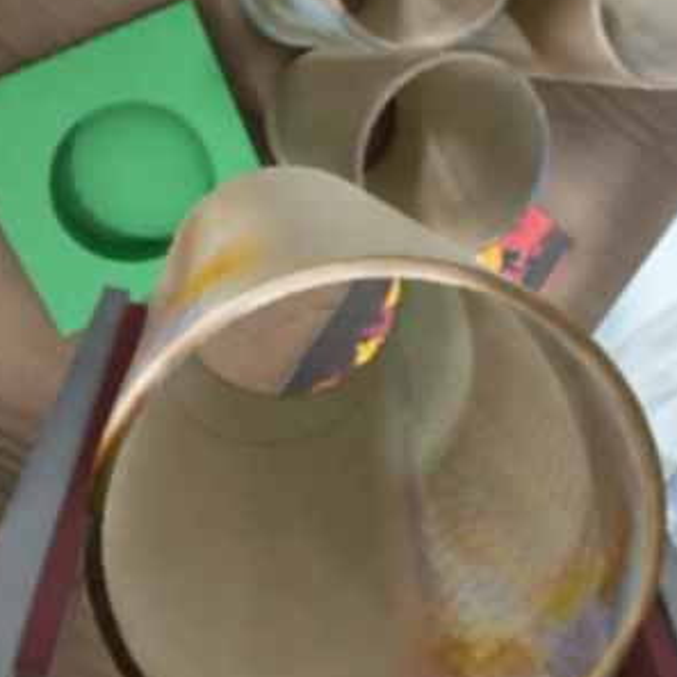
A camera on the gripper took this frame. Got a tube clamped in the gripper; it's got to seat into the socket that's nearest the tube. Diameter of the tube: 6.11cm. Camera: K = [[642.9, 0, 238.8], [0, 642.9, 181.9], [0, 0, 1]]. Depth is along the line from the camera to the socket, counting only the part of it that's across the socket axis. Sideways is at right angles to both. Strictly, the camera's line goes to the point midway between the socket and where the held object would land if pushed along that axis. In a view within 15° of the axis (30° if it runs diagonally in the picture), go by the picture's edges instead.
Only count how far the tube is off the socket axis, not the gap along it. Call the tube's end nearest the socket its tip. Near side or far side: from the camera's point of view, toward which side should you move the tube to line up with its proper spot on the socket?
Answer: Near side
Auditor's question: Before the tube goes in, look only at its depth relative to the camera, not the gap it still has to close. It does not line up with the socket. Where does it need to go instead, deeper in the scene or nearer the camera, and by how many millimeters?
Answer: Nearer the camera, 20.7 mm
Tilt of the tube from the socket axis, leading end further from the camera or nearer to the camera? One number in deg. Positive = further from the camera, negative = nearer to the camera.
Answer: 11
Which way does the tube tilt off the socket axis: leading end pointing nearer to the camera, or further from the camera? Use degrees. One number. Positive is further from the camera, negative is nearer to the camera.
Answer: 11
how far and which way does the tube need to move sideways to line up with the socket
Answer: 24.7 mm left
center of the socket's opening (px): [134, 183]
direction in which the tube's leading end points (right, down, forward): [-0.03, -0.12, 0.99]
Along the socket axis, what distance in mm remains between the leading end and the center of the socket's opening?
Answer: Hard to tell when looking along the axis: about 77 to 103 mm. A look from the side would settle it.
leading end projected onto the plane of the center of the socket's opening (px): [217, 198]
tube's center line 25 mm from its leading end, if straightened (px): [319, 330]
